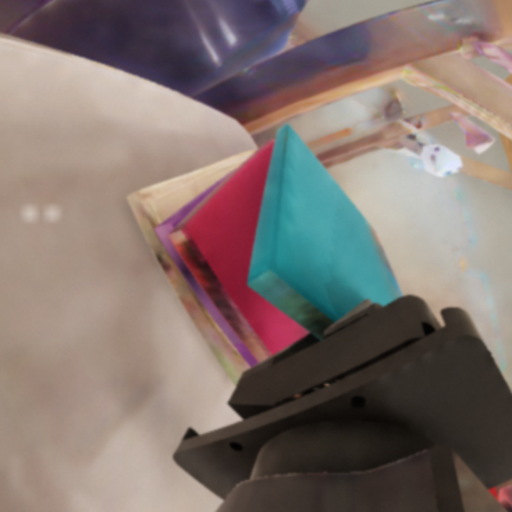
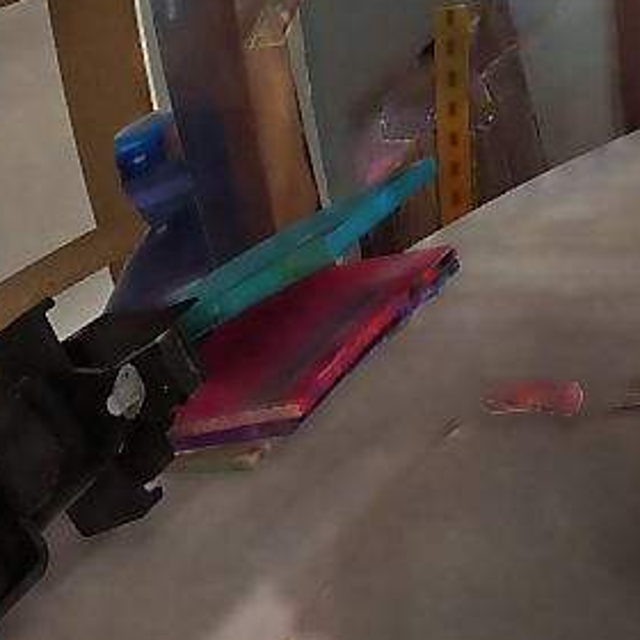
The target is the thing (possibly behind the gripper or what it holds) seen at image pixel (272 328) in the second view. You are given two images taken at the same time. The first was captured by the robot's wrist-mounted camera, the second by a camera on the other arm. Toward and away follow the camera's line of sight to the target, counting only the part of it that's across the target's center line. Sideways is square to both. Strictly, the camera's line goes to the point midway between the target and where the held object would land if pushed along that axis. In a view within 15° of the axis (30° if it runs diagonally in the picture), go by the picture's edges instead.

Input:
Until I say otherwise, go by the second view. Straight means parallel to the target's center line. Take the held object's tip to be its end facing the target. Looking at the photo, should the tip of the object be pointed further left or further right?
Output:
It should be pointed further left.
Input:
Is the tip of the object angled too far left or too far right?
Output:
Too far right
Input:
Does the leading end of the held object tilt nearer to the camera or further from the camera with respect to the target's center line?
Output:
nearer
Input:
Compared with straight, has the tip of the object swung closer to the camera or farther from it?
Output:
closer
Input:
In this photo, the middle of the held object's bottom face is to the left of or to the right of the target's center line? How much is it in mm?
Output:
right, 4 mm
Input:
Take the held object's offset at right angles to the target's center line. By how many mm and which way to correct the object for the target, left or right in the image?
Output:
4 mm left
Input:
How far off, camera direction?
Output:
8 mm too close to the camera.
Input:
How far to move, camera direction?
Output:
8 mm away from the camera.
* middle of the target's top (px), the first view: (293, 252)
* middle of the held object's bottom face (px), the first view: (339, 250)
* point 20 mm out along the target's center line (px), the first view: (318, 244)
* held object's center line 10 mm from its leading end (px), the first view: (351, 243)
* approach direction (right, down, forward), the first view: [-0.94, 0.31, 0.13]
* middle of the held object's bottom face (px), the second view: (265, 276)
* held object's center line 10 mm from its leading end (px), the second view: (257, 261)
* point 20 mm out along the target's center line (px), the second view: (263, 296)
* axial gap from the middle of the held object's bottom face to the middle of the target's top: 33 mm
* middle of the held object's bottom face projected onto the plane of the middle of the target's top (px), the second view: (279, 330)
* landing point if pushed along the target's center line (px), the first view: (296, 264)
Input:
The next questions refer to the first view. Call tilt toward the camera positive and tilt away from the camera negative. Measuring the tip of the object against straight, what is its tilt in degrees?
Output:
-5.5°
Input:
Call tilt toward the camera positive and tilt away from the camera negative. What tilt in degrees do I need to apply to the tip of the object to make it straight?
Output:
+5.5°
